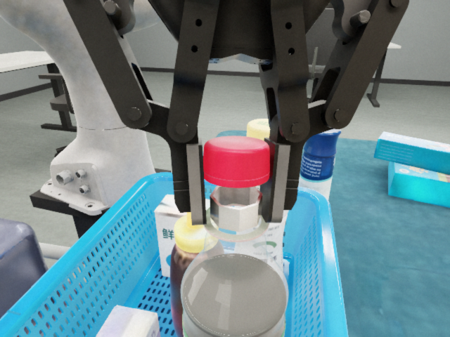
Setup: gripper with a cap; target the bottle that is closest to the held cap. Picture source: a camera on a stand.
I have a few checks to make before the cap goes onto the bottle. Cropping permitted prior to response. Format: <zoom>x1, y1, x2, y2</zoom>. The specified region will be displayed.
<zoom>180, 120, 290, 230</zoom>
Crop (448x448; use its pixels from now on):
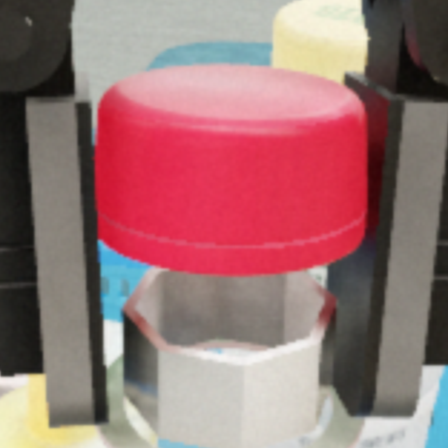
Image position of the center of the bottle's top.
(230, 303)
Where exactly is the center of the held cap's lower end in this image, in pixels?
(227, 226)
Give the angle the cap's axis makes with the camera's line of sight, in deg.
70.0°
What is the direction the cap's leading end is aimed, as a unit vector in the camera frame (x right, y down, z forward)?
[-0.02, 0.95, 0.32]
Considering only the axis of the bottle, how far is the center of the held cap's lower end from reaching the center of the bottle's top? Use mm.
10 mm
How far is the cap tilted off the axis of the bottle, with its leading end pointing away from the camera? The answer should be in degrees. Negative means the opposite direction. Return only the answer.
-8.3
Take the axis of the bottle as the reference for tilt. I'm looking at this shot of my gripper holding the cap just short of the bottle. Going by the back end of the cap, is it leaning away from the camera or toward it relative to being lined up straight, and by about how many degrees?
Away from the camera, 8.3°
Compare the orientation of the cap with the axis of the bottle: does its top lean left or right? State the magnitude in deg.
Right, 0.4°
